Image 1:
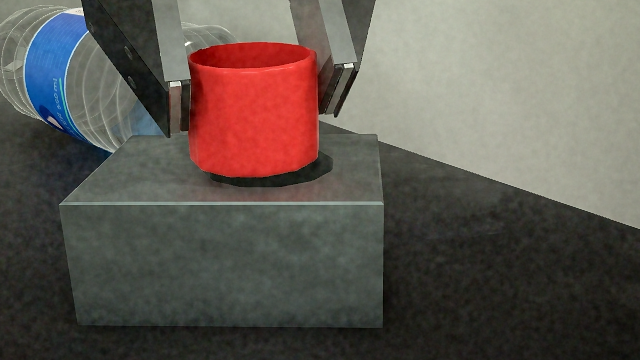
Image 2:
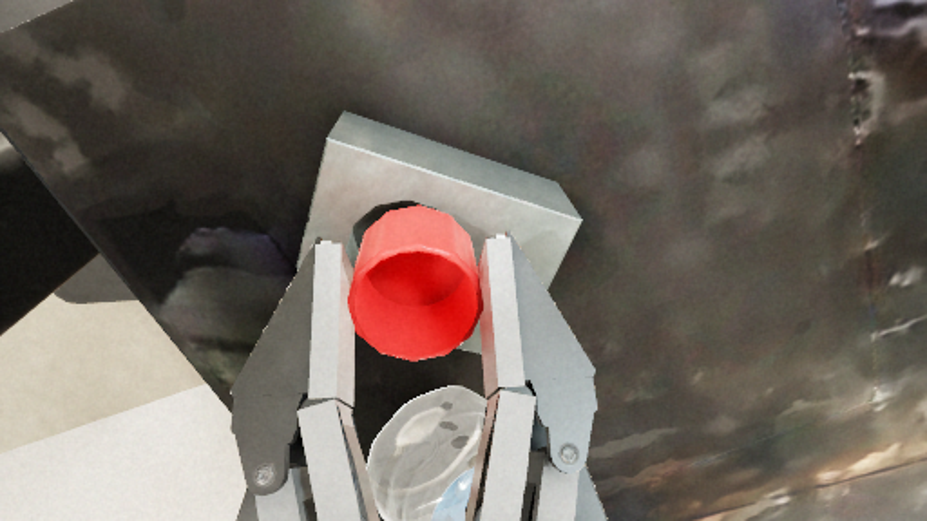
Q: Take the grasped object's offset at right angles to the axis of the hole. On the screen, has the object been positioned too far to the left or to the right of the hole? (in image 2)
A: It has been positioned too far to the right.
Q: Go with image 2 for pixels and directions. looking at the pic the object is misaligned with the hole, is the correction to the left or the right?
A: to the left
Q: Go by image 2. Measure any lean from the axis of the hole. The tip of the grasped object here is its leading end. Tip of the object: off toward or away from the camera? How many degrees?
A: Away, 3°
